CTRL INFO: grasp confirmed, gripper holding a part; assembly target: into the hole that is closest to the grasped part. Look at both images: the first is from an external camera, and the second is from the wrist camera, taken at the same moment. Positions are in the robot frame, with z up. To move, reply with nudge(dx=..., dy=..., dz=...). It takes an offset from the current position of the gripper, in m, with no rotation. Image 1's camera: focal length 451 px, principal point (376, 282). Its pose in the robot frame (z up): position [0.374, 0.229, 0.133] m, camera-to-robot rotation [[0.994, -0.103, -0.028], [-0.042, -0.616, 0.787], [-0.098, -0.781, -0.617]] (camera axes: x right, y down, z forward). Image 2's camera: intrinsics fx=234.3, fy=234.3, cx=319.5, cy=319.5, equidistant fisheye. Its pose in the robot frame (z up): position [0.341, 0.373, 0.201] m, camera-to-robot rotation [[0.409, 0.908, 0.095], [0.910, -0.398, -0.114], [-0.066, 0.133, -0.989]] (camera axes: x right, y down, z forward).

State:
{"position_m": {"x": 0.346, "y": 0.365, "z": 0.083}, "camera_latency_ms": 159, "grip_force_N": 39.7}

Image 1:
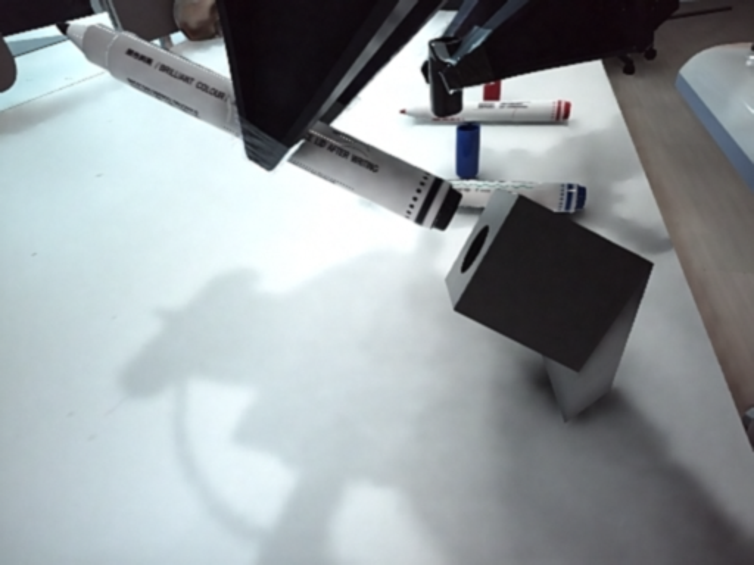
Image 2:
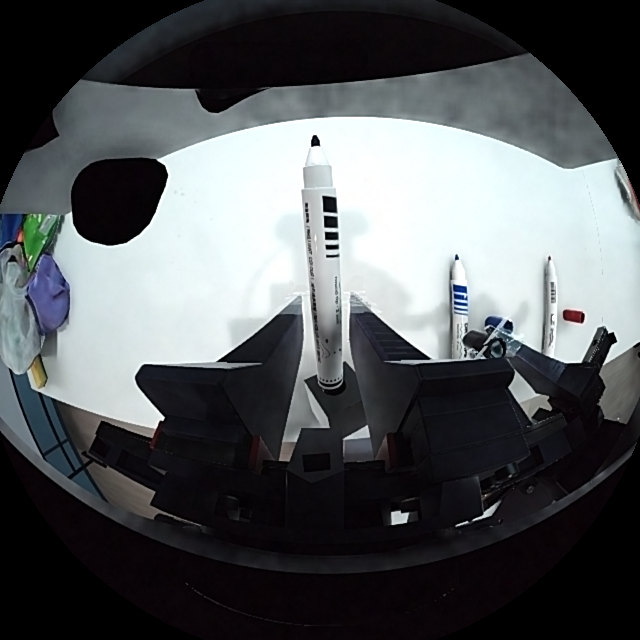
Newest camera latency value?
159 ms
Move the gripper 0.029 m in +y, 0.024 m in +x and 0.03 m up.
nudge(dx=0.024, dy=0.029, dz=0.030)
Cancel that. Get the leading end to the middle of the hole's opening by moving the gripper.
nudge(dx=0.006, dy=-0.001, dz=-0.013)
